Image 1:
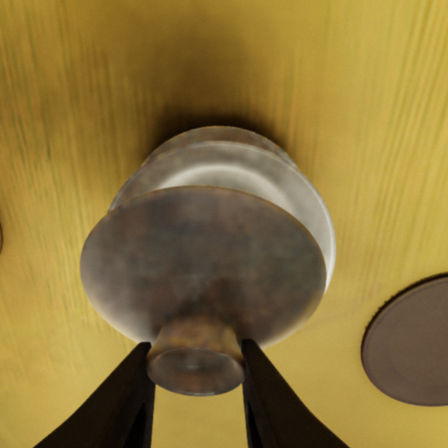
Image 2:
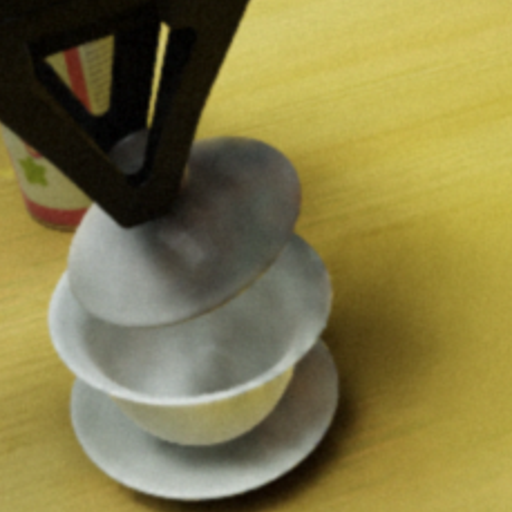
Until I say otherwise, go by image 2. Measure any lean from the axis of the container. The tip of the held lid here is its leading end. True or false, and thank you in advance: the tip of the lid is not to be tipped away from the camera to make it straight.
True
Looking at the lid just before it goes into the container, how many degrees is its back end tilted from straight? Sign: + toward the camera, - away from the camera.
+3.8°
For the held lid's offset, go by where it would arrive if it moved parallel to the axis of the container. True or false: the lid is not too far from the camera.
False
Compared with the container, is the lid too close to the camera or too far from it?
Too far
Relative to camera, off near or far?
Far
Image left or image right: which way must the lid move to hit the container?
Image left
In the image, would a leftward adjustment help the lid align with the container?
Yes
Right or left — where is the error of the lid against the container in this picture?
Right
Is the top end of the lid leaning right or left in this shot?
Left.
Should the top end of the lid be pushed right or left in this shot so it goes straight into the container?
Right.
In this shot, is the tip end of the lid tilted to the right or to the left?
It's tilted to the right.
